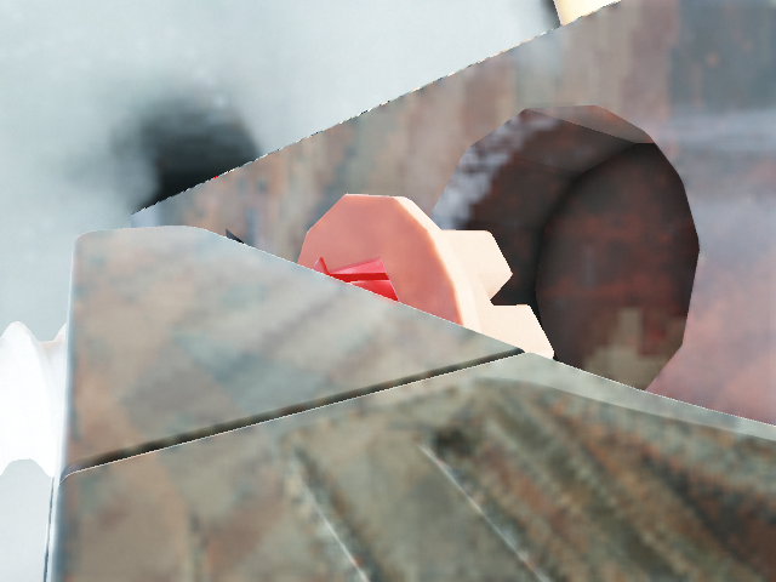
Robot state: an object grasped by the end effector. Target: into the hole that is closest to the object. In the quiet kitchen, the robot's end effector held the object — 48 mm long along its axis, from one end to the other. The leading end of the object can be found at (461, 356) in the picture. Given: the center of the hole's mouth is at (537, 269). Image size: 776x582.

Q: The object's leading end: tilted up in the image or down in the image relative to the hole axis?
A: up
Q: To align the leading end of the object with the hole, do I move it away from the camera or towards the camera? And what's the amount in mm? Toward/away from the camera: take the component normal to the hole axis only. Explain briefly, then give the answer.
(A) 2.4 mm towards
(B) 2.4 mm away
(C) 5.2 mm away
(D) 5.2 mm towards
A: Leading end at (461, 356), hole at (537, 269)
Gap along the axis ≈ 6.0 mm
Pushed straight in, it lands at (498, 354)
Its miss has a component of 38.2 px away from the camera
Scale that way ≈ 7.37 px/mm
Offset = 38.2 / 7.37 = 5.2 mm
Answer: D
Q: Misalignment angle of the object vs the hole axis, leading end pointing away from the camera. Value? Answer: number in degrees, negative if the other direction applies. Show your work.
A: Leading end at (461, 356)
30 mm back along its center line: (179, 384)
If it were straight, that would be at (201, 369)
The difference has a component of 27.0 px away from the camera
At about 5.88 px/mm, that's 27.0 / 5.88 = 4.6 mm
Its rear end leans asin(4.6 / 30) = 9° that way, so its leading end points towards the camera
Answer: -9
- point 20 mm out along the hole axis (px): (398, 258)
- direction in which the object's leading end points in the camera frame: [0.84, -0.03, 0.55]
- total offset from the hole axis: 10.6 mm
